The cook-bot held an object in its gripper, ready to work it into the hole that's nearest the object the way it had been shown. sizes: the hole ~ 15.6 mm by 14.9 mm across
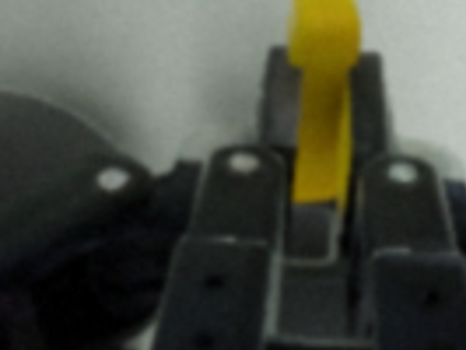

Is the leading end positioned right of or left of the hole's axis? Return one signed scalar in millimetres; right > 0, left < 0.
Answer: 2

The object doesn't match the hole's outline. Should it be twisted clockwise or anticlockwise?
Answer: clockwise

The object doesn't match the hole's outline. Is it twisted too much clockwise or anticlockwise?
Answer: anticlockwise

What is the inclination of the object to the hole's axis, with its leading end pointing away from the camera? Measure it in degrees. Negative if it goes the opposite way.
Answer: 2

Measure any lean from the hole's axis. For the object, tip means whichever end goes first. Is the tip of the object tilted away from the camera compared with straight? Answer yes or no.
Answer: yes

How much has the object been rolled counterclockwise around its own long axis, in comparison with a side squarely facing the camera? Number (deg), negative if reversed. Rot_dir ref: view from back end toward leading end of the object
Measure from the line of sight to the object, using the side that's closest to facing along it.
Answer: 10

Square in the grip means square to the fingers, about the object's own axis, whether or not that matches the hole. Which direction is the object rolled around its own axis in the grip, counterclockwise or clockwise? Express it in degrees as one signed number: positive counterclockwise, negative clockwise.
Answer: 8
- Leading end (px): x=308, y=187
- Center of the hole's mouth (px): x=298, y=233
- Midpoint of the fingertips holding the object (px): x=319, y=94
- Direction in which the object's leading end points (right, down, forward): [-0.08, 0.62, 0.78]
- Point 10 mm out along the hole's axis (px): x=299, y=207
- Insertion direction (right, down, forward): [-0.07, 0.66, 0.75]
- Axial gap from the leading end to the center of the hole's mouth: 17 mm
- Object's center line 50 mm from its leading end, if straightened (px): x=320, y=6
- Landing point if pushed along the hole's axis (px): x=305, y=233
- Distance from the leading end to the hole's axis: 2 mm
